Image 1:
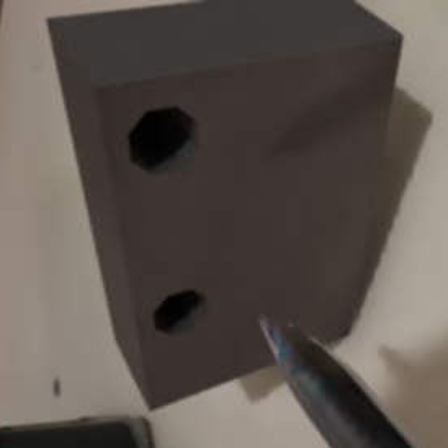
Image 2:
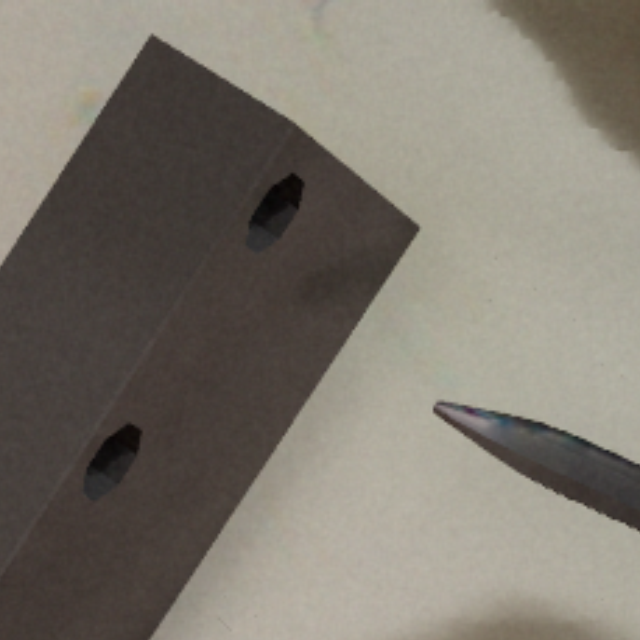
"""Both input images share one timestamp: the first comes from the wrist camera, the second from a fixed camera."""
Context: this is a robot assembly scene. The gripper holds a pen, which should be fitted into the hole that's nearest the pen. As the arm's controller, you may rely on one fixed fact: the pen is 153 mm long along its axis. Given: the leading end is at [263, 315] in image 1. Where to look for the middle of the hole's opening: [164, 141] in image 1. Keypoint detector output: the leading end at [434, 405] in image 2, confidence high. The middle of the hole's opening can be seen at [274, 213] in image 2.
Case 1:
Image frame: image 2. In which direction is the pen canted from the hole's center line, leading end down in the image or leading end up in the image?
down
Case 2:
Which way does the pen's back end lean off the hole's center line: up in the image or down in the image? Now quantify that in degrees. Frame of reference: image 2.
8° up
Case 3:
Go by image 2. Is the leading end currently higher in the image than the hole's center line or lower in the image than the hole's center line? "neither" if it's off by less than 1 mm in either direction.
lower
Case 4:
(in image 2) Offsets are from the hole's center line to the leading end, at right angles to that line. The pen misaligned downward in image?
Yes
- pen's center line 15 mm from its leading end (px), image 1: [320, 380]
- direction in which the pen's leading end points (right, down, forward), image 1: [-0.53, -0.55, 0.65]
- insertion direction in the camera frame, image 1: [-0.51, -0.66, 0.56]
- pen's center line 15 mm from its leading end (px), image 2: [541, 453]
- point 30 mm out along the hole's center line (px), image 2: [463, 333]
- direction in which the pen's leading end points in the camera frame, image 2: [-0.82, -0.39, 0.42]
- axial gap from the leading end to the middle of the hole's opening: 32 mm
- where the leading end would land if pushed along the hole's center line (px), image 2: [237, 278]
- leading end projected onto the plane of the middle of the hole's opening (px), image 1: [176, 191]
